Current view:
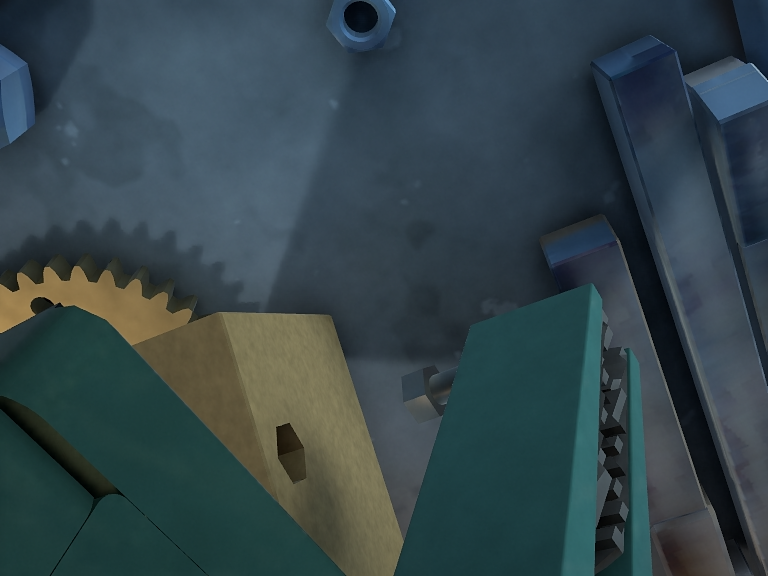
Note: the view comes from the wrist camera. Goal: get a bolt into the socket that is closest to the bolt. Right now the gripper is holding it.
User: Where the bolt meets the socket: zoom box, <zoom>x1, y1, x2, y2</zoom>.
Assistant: <zoom>200, 296, 480, 576</zoom>
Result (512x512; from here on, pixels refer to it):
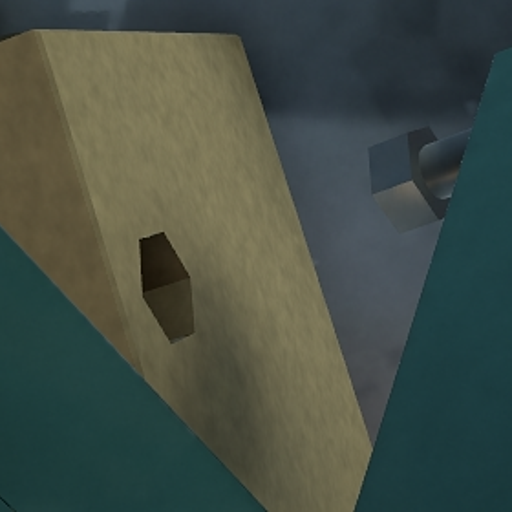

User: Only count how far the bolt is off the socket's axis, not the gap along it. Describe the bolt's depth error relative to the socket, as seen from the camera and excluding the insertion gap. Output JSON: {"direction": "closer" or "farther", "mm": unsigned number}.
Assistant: {"direction": "farther", "mm": 3}

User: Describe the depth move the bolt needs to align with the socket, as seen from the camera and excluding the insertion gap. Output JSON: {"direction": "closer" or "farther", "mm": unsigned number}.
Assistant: {"direction": "closer", "mm": 3}

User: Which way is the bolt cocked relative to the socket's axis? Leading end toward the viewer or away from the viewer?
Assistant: away

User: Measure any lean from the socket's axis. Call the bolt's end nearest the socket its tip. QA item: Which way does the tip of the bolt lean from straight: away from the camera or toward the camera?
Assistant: The tip leans 12° away from the camera.
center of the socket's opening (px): x=167, y=286
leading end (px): x=394, y=186
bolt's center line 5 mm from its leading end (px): x=433, y=172
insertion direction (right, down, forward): [-0.91, 0.34, 0.26]
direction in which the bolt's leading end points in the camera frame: [-0.82, 0.37, 0.44]

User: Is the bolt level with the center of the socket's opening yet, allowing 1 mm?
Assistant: no
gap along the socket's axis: 0.027 m
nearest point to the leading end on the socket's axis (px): x=394, y=212
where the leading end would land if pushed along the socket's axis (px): x=173, y=259
